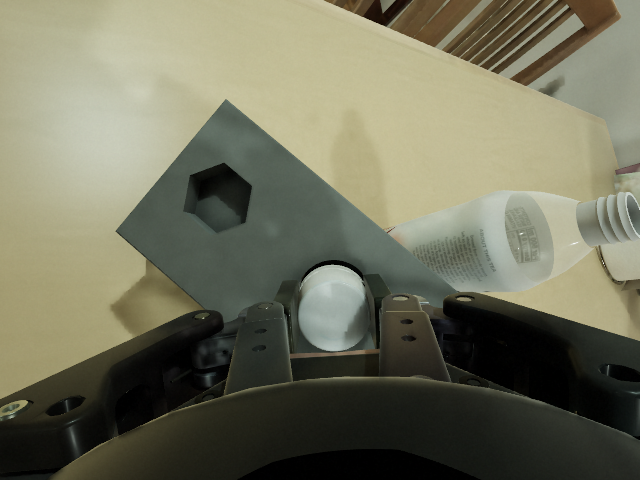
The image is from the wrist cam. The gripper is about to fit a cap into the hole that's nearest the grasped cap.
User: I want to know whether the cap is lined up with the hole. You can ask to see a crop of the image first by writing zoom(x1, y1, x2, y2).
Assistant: zoom(260, 200, 430, 370)
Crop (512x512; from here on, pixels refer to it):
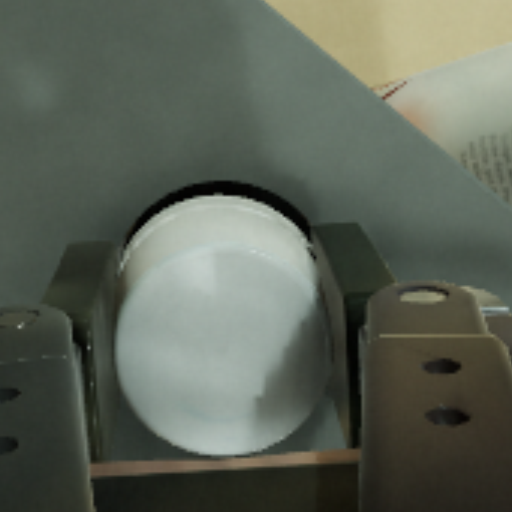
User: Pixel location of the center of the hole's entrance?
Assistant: (222, 294)
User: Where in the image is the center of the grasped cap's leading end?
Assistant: (219, 299)
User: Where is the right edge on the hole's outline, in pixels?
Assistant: (336, 295)
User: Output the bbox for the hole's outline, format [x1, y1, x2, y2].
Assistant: [108, 180, 336, 409]
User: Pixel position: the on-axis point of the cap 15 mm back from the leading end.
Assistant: (221, 331)
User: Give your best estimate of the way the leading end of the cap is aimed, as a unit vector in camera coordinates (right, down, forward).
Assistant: [0.02, -0.12, 0.99]
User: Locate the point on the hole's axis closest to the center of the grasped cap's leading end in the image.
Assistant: (222, 300)
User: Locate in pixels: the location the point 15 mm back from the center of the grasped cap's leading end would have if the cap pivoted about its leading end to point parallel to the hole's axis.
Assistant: (218, 316)
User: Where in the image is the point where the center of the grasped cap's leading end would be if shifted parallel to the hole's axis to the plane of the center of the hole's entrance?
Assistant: (219, 294)
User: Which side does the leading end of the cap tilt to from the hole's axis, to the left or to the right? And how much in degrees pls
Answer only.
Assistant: 1 deg left
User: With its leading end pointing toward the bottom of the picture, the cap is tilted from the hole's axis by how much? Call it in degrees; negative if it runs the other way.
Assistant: -8
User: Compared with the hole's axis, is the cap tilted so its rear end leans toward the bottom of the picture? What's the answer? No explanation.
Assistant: Yes
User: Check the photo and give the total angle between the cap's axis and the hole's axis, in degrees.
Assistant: 9
